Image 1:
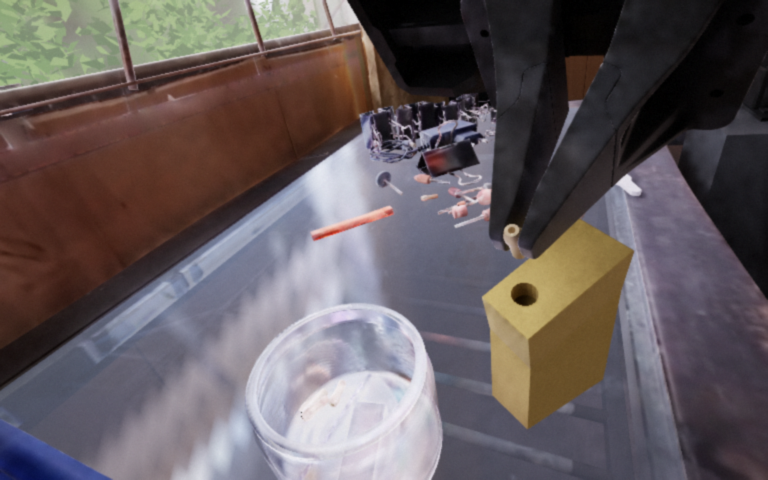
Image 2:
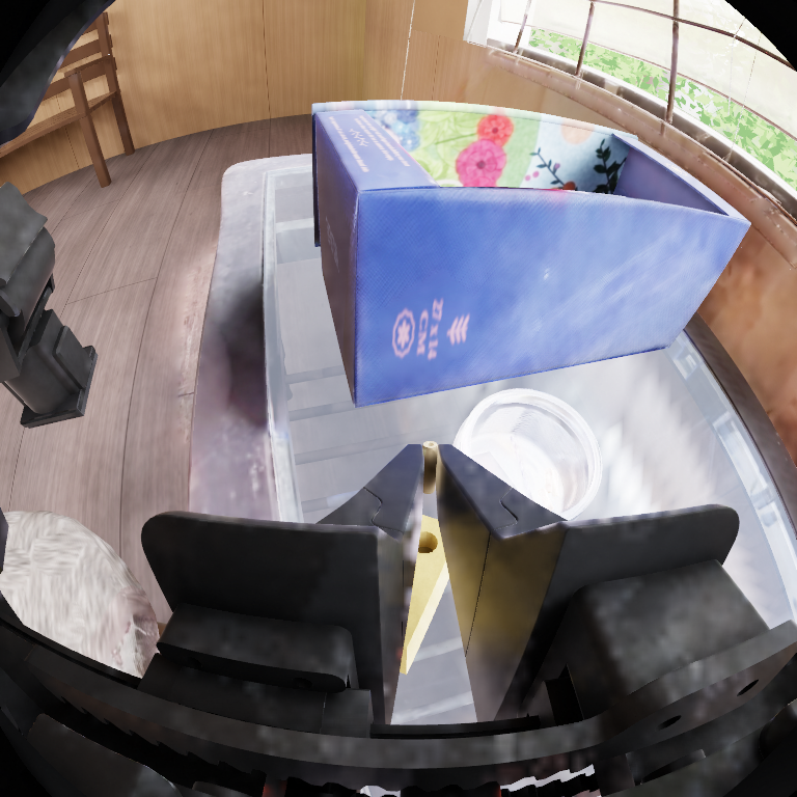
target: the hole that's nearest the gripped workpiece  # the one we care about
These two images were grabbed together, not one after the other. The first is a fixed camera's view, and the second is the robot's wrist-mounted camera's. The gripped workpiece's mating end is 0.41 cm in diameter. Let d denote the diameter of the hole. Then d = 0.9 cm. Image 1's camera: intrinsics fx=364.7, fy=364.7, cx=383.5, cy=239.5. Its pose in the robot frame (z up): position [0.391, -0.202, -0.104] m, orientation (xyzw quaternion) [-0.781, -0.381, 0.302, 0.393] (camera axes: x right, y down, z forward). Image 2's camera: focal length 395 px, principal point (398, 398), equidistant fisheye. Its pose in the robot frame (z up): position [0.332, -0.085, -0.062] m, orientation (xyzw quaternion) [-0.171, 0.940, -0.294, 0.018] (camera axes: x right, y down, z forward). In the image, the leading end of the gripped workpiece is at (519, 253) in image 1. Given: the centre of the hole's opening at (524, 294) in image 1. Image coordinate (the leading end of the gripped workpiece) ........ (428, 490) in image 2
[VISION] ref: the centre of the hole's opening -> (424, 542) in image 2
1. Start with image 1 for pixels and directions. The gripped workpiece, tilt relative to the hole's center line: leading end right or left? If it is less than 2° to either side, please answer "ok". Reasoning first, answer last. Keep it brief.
Leading end at (519, 253)
10 mm back along its center line: (514, 239)
If it were straight, that would be at (518, 233)
The difference has a component of 3.7 px left
At about 3.86 px/mm, that's 3.7 / 3.86 = 1.0 mm
Its back end leans asin(1.0 / 10) = 6° that way, so its leading end points right
So: Right

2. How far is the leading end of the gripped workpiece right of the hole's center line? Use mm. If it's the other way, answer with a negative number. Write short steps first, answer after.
Leading end at (519, 253), hole at (524, 294)
Gap along the axis ≈ 25.9 mm
Pushed straight in, it lands at (523, 295)
Its miss has a component of 1.4 px left
Scale that way ≈ 3.06 px/mm
Offset = 1.4 / 3.06 = 0.5 mm
So: -0.5

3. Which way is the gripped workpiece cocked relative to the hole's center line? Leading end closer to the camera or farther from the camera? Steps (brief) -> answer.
Leading end at (519, 253)
10 mm back along its center line: (514, 239)
If it were straight, that would be at (518, 233)
The difference has a component of 5.1 px closer to the camera
At about 2.91 px/mm, that's 5.1 / 2.91 = 1.8 mm
Its back end leans asin(1.8 / 10) = 10° that way, so its leading end points farther from the camera
So: Farther

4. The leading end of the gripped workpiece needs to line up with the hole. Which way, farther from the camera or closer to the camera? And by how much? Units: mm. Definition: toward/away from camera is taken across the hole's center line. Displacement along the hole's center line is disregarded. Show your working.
Image 1: leading end at (519, 253), hole at (524, 294)
Image 2: leading end at (428, 490), hole at (424, 542)
Let g be the gap along the axis, d the offset away from image 1's camera, and s the offset to the right in image 1
s ≈ -0.5 mm
In image 1 it looks 11.9 mm out along the axis: 0.47 g + 0.88 d = 11.9
In image 2 it looks 15.2 mm out along the axis: 0.57 g - 0.71 d - 0.41 s = 15.2
Solving: g = 25.9 mm, d = -0.3 mm
So: Farther, 0.3 mm
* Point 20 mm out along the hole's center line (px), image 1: (522, 263)
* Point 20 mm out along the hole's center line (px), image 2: (426, 504)
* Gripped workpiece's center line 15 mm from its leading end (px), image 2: (430, 446)
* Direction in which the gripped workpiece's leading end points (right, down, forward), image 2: [0.00, 0.92, 0.39]
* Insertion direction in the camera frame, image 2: [0.01, 0.82, 0.57]
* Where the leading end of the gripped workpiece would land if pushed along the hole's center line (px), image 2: (425, 540)

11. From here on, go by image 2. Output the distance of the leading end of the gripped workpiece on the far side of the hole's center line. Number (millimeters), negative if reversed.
0.6

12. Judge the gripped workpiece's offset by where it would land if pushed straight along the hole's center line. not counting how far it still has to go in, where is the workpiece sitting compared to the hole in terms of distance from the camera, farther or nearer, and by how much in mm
farther, 0.6 mm
